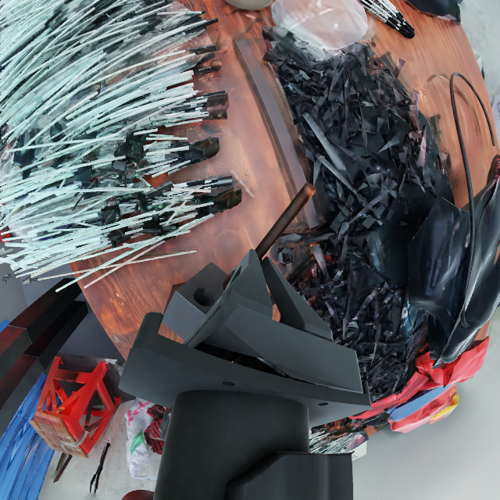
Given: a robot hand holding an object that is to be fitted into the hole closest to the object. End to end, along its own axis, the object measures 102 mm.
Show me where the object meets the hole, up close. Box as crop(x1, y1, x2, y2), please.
crop(170, 220, 300, 350)
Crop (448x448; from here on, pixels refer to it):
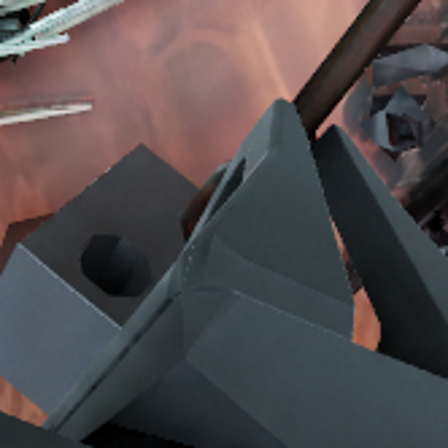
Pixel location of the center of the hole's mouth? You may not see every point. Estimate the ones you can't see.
[115, 265]
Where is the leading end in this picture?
[206, 239]
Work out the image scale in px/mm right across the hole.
4.0
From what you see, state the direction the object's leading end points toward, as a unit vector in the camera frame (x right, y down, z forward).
[-0.49, 0.65, 0.58]
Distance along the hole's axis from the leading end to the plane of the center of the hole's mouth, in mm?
26.2 mm
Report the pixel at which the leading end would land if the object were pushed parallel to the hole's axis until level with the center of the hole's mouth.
[159, 305]
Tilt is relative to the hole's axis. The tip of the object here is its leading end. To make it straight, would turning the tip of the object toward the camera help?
Yes
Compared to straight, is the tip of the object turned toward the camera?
No
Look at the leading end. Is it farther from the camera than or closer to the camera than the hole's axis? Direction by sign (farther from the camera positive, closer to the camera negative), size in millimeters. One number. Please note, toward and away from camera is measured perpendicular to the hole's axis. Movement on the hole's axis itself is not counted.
-3.0
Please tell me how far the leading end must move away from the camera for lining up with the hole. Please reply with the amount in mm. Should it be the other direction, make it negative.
3.0
